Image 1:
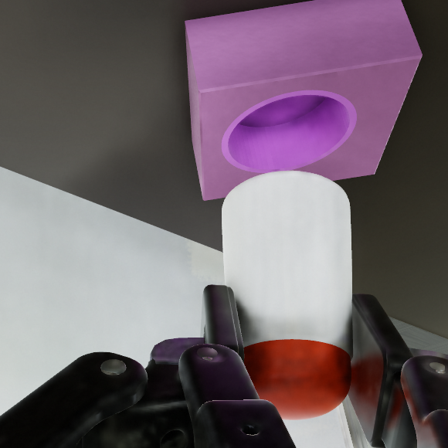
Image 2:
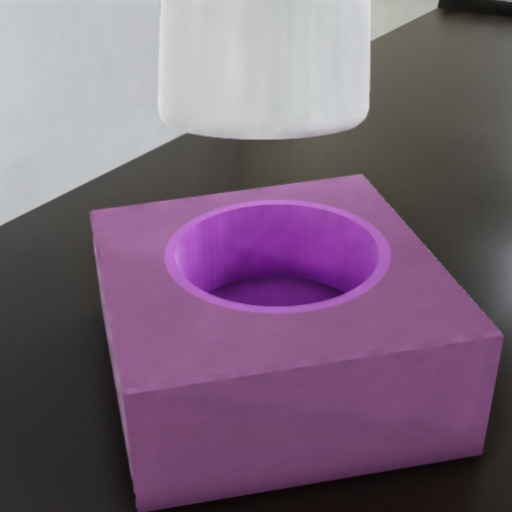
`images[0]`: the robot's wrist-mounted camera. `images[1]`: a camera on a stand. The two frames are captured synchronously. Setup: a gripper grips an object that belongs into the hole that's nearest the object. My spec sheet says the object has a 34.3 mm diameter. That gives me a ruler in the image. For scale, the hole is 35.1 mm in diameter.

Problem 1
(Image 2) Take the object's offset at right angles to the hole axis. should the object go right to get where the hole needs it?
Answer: yes
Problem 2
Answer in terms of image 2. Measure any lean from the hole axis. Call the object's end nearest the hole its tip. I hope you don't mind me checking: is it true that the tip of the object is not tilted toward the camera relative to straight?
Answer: No
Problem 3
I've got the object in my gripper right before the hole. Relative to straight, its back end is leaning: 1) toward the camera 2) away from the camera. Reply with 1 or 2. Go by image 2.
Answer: 2
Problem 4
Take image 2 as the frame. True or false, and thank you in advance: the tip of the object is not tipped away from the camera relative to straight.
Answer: True
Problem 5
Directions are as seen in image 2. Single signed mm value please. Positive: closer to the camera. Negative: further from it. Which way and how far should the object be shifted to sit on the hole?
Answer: 5
